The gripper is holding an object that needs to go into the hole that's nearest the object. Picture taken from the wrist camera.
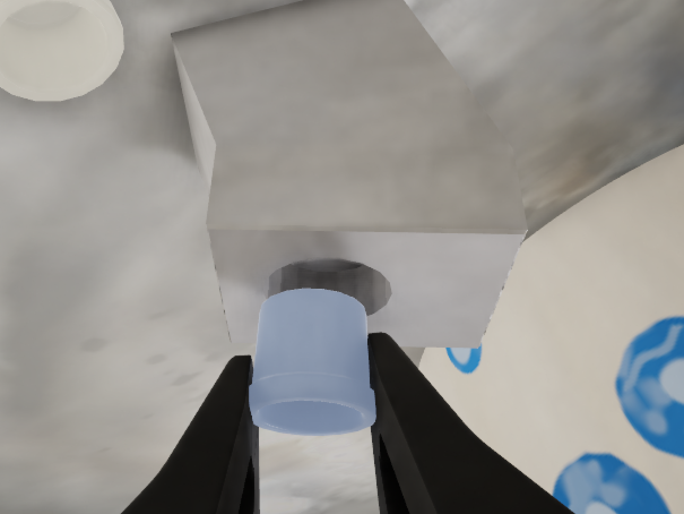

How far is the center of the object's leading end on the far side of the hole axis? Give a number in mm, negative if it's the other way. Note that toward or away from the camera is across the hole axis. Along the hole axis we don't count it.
0

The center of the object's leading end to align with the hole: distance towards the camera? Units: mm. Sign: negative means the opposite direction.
0

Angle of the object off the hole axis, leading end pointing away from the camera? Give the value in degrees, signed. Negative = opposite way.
-3.9

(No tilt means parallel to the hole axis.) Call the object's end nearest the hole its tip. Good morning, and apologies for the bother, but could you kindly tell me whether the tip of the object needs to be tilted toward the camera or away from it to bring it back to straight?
Away

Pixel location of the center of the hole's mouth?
(327, 292)

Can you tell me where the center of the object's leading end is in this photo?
(313, 310)

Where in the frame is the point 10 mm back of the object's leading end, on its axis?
(311, 371)

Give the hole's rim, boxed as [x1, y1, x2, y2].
[262, 258, 392, 322]

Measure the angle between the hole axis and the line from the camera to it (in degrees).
60.3

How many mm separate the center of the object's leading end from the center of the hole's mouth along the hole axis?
3 mm

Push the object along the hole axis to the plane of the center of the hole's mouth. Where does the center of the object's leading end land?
(313, 292)

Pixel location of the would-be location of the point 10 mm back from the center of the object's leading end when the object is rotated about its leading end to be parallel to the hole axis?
(311, 369)

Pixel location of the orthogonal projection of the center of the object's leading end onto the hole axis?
(327, 310)

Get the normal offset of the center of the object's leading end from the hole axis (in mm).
2
